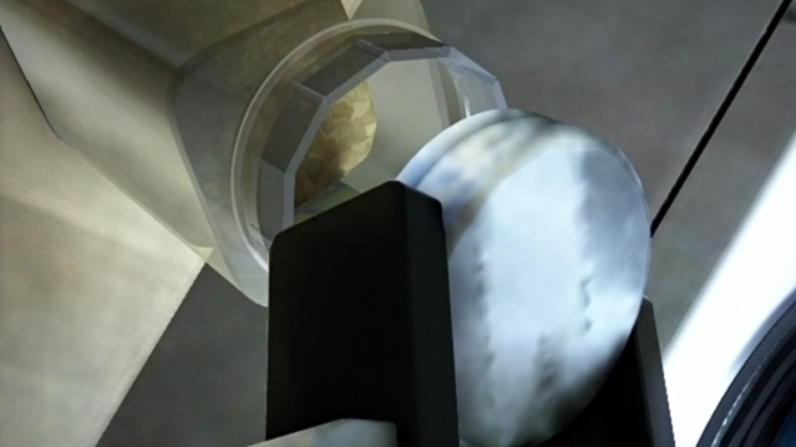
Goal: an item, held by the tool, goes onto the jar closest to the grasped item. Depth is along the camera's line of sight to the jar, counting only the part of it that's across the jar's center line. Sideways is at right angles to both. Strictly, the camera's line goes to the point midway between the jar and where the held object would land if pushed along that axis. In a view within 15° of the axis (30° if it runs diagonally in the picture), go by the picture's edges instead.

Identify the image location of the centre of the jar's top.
(409, 188)

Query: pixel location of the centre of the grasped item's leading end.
(484, 274)

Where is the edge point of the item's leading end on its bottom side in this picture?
(408, 426)

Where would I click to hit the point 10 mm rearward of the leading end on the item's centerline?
(539, 298)

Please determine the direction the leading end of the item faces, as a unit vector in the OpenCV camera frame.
[-0.68, -0.29, 0.67]

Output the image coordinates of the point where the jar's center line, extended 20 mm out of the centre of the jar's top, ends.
(510, 245)

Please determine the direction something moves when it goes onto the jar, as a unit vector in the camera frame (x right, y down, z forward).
[-0.64, -0.38, 0.67]

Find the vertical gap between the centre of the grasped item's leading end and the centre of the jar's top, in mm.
10.8 mm

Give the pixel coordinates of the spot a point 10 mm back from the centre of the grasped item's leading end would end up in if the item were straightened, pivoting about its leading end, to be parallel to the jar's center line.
(536, 305)

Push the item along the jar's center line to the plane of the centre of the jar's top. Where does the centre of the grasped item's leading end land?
(434, 243)

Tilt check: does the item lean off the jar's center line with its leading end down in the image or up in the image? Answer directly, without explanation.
down

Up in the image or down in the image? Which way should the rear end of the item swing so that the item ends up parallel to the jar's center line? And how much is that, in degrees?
down, 5.5°

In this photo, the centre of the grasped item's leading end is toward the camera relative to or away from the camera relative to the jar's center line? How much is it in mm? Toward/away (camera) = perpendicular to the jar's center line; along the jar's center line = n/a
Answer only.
away, 9.4 mm

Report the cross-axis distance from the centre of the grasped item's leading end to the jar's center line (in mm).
10.5 mm
